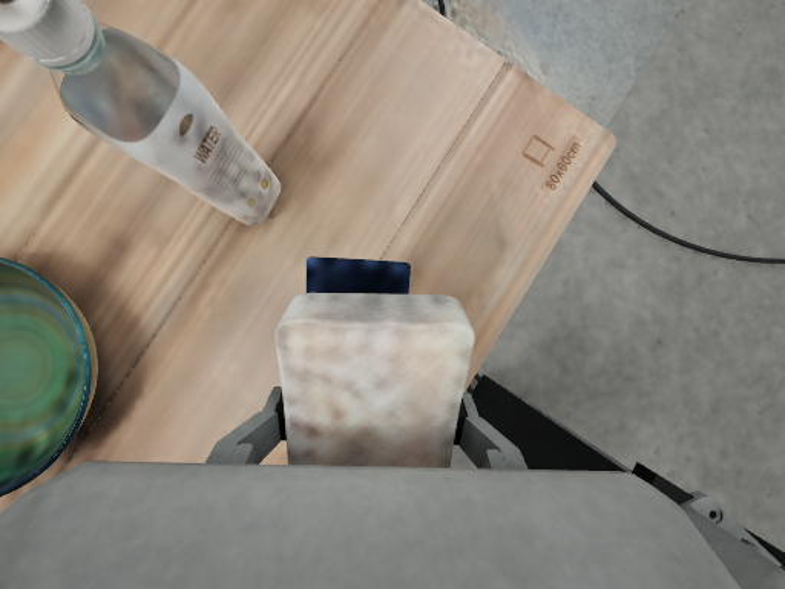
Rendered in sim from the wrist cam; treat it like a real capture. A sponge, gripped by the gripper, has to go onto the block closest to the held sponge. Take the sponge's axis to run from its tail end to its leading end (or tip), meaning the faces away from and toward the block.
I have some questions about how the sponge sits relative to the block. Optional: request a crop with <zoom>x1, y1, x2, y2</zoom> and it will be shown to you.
<zoom>110, 160, 530, 580</zoom>
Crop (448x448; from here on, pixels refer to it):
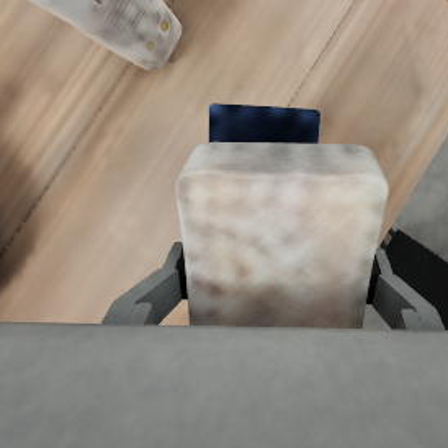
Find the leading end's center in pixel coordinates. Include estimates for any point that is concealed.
[279, 253]
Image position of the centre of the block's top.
[261, 219]
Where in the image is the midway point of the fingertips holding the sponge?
[280, 254]
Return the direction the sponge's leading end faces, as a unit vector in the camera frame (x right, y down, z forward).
[-0.04, -0.43, 0.90]
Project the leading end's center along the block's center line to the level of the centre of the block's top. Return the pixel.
[279, 237]
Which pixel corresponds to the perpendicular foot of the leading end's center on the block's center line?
[258, 232]
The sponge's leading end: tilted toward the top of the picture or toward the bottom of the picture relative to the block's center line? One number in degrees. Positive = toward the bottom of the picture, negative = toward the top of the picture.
-26
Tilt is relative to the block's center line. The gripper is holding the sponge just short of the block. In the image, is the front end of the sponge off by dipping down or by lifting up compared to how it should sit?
up
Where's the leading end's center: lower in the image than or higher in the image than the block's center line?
Lower
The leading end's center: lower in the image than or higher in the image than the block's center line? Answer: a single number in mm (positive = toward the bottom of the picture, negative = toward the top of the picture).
10.4
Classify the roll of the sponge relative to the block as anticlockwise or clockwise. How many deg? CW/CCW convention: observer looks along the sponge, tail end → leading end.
0°
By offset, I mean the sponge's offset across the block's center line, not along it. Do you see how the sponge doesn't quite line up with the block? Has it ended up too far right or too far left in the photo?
It's ended up too far right.
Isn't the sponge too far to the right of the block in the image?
Yes
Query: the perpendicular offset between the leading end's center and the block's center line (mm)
14.2
